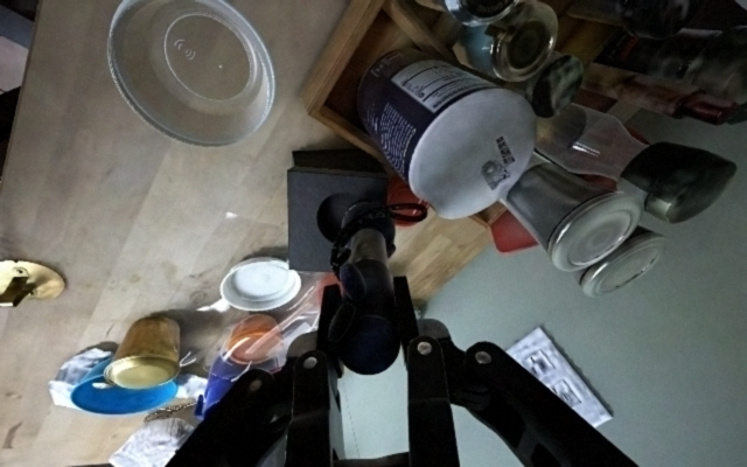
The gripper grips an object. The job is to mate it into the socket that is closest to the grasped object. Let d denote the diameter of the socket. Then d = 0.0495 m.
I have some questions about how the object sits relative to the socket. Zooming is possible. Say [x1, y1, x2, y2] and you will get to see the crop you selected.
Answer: [260, 140, 470, 350]
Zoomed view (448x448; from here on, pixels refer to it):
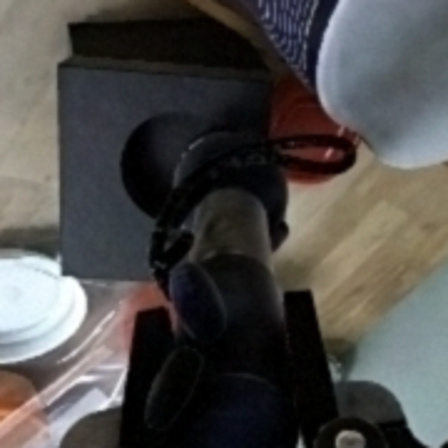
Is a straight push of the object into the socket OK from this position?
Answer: Not yet. Tilt the object's back end 2.5° closer to the camera, pivoting on its leading end. Shift the object 20.9 mm left and 3.9 mm farther from the camera. Then slide it straight in.
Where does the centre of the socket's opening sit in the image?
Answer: [179, 170]
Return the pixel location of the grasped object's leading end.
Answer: [230, 173]
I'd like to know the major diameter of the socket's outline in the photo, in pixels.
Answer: 119
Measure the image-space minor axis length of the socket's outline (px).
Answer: 111
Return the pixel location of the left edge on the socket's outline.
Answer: [120, 161]
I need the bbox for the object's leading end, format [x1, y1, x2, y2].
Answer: [178, 123, 282, 221]
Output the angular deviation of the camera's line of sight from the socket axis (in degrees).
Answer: 18.1
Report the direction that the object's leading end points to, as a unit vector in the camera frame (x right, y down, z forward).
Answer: [-0.02, -0.39, 0.92]
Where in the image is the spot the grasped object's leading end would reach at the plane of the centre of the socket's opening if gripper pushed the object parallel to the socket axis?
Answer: [230, 168]
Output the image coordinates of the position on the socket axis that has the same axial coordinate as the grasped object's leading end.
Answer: [178, 175]
